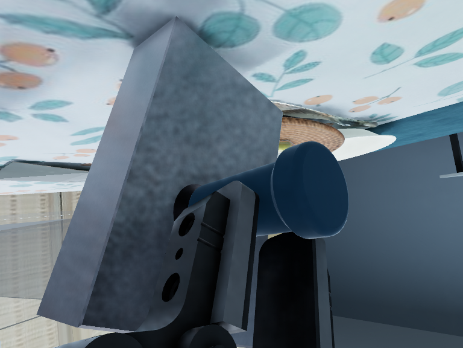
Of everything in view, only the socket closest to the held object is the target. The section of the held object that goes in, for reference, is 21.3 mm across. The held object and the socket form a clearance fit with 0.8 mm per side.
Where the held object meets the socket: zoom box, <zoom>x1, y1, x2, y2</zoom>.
<zoom>70, 40, 350, 320</zoom>
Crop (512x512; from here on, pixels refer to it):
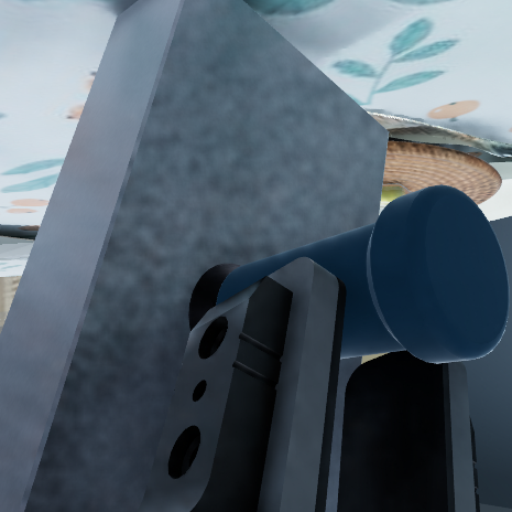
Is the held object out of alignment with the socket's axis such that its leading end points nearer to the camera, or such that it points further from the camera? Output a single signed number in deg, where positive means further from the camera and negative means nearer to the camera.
2
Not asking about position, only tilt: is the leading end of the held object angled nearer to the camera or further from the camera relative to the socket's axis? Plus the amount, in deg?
2° further
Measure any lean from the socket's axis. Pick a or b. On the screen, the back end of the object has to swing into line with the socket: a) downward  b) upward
a
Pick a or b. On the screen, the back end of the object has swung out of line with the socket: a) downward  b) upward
b
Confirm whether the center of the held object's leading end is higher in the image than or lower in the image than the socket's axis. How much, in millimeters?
0.4 mm lower
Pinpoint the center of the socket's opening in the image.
(233, 317)
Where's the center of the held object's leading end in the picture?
(257, 316)
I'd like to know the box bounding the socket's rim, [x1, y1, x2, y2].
[188, 263, 272, 373]
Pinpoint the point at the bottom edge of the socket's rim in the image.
(240, 373)
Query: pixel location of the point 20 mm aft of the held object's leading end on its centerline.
(329, 299)
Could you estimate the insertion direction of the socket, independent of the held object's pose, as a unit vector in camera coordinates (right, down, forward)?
[-0.73, 0.17, 0.67]
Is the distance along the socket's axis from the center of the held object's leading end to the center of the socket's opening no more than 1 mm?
No
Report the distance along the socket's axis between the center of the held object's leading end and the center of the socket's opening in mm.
7.0 mm
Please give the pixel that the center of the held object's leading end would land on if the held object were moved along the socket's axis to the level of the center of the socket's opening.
(234, 319)
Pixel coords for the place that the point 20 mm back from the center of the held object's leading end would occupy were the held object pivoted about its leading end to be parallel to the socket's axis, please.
(333, 305)
